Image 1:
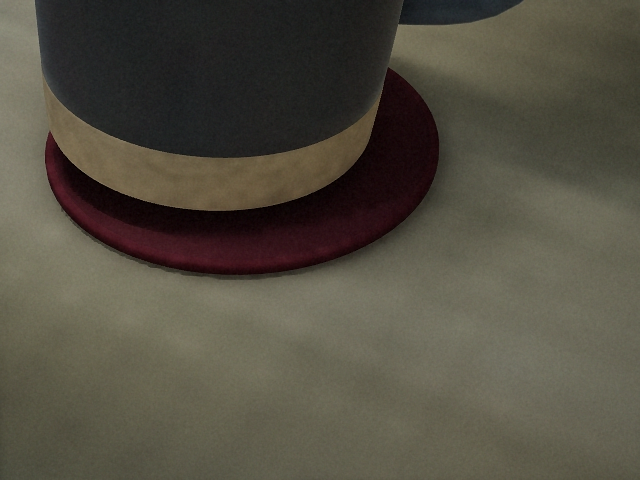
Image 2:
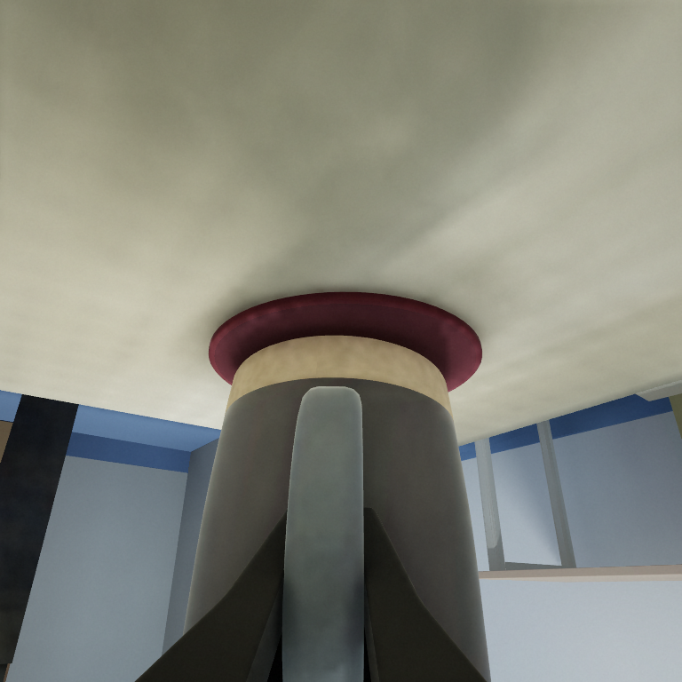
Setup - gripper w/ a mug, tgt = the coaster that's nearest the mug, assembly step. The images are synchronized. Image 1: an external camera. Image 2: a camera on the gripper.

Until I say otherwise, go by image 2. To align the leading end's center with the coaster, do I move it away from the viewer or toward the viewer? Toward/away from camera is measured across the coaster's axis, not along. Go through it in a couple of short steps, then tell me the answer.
Image 2: leading end at (340, 391), coaster at (345, 368)
Image 1: leading end at (211, 113), coaster at (244, 135)
Let g be the gap along the axis, d the offset away from image 2's camera, and s the offset to the right in image 2
s ≈ -1.6 mm
In image 2 it looks 7.8 mm out along the axis: 0.92 g + 0.4 d = 7.8
In image 1 it looks -7.2 mm across the axis (right is positive): -1.0 d + 0.03 s = -7.2
Solving: g = 5.4 mm, d = 7.2 mm
Answer: toward

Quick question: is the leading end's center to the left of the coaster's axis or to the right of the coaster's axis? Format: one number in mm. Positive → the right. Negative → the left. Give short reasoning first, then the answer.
Leading end at (340, 391), coaster at (345, 368)
Gap along the axis ≈ 5.4 mm
Pushed straight on, it lands at (340, 377)
Its miss has a component of 4.7 px to the left
Scale that way ≈ 2.86 px/mm
Offset = 4.7 / 2.86 = 1.6 mm
Answer: -1.6

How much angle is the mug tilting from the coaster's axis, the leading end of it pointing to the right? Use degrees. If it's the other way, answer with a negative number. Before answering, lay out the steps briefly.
Leading end at (340, 391)
50 mm back along its center line: (337, 541)
If it were straight, that would be at (338, 544)
The difference has a component of 1.8 px to the left
At about 3.31 px/mm, that's 1.8 / 3.31 = 0.5 mm
Its rear end leans asin(0.5 / 50) = 1° that way, so its leading end points to the right
Answer: 1

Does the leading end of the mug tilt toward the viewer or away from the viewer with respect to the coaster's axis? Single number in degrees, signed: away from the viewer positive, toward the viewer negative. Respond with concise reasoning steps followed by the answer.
If it were straight, the mug would be seen about 69° from end-on
It's seen about 63° from end-on
Its rear end leans 69 - 63 = 6° toward the viewer, so its leading end points away from the viewer
Answer: 6
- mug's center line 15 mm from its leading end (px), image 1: (214, 58)
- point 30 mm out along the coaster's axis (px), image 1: (239, 23)
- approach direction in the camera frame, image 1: [0.00, 0.76, 0.65]
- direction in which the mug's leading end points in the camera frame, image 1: [-0.09, 0.77, 0.63]
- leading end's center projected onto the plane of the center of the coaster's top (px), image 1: (212, 132)

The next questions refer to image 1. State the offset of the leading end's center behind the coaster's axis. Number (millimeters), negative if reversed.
1.6

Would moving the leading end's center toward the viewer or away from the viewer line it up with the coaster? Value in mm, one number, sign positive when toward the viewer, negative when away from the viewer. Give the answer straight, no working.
1.6

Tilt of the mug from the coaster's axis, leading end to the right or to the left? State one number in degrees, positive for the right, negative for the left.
-5

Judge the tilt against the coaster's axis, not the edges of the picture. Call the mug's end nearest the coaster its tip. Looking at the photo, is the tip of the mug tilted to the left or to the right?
To the left.
